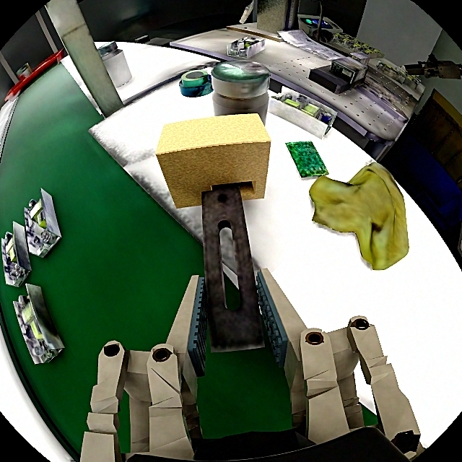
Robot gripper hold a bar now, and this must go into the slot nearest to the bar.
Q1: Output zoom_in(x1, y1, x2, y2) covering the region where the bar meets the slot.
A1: zoom_in(150, 180, 330, 360)
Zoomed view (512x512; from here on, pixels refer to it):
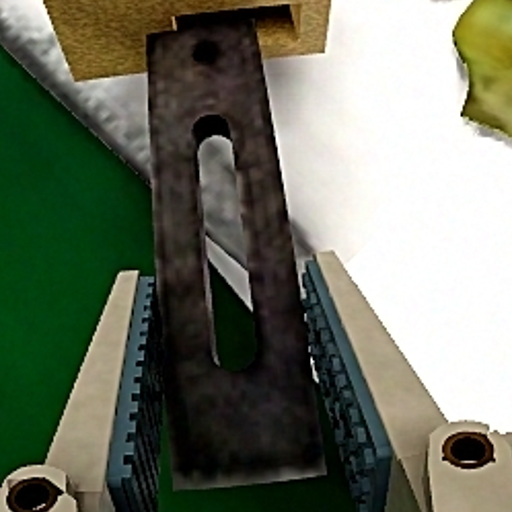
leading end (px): (202,37)
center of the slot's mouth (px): (237,28)
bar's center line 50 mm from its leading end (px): (219,198)
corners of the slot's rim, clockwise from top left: (171,16), (301,2), (298,41), (178,54)
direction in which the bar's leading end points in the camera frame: [-0.10, -0.86, 0.50]
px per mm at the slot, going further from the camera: 2.4
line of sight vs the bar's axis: 49 deg
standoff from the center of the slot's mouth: 1.6 mm
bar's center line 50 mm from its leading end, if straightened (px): (220,195)
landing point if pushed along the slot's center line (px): (202,33)
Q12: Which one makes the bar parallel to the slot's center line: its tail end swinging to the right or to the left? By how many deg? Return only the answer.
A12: right, 1 deg
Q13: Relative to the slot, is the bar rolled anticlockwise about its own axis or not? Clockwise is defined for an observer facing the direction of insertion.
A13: yes
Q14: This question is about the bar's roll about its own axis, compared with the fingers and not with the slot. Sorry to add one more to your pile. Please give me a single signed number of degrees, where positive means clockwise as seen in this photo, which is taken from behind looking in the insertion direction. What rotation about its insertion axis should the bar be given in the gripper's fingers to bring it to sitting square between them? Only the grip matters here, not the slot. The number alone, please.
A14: 5
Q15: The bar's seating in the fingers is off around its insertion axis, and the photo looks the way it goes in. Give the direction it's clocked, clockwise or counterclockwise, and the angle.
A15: counterclockwise, 5°
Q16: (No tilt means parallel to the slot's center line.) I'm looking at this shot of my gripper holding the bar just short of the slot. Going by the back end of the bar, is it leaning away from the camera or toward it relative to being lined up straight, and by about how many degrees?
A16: Away from the camera, 2°
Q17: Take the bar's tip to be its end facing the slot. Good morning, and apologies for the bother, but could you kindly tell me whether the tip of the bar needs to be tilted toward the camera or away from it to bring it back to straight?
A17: Away
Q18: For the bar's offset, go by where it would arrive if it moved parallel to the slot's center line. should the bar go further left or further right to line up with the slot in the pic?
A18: further right
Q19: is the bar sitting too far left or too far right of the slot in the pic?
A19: too far left
